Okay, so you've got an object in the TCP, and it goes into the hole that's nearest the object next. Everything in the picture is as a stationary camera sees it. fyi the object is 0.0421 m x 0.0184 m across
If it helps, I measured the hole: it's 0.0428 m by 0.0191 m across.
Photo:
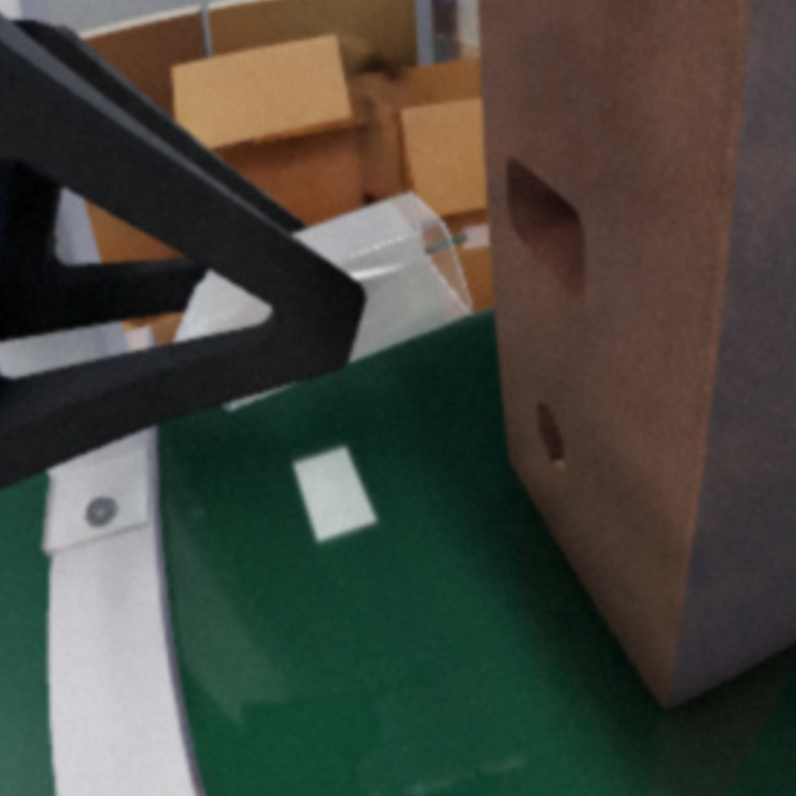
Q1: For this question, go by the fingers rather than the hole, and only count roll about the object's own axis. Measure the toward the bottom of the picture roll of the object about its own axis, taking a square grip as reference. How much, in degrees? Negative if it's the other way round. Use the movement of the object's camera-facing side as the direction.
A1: -7
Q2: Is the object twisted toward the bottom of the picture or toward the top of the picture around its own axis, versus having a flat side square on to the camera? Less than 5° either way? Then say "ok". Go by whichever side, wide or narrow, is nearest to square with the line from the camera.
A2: Down
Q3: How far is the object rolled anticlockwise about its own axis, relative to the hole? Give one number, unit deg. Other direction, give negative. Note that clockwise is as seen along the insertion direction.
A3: 10
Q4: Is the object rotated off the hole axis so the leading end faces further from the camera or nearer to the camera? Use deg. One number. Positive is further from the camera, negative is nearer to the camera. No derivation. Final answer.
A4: -3
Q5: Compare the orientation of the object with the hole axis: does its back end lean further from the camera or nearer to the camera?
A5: Further
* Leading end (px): (466, 236)
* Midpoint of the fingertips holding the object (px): (328, 289)
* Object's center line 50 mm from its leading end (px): (231, 326)
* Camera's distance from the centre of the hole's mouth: 14.1 cm
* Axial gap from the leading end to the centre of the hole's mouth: 16.0 mm
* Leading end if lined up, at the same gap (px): (466, 236)
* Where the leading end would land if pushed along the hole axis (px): (541, 222)
